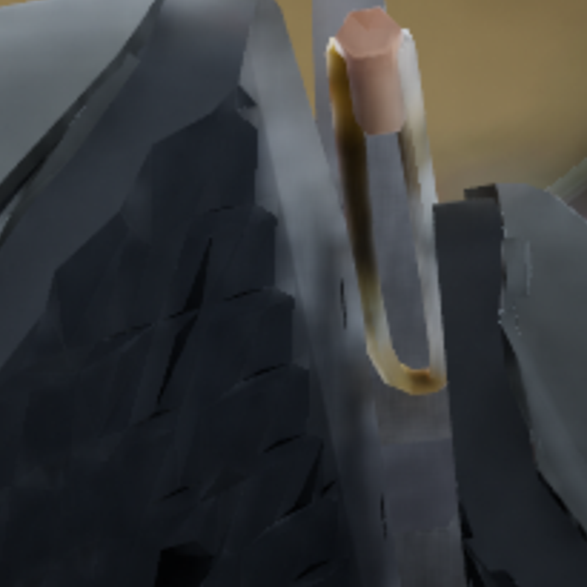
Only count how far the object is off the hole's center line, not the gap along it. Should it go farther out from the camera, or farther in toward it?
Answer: Farther in toward the camera, 4.1 mm.

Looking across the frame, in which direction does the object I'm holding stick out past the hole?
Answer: To the right.

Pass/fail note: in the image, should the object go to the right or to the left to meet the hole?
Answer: To the left

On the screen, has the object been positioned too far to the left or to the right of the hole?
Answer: It has been positioned too far to the right.
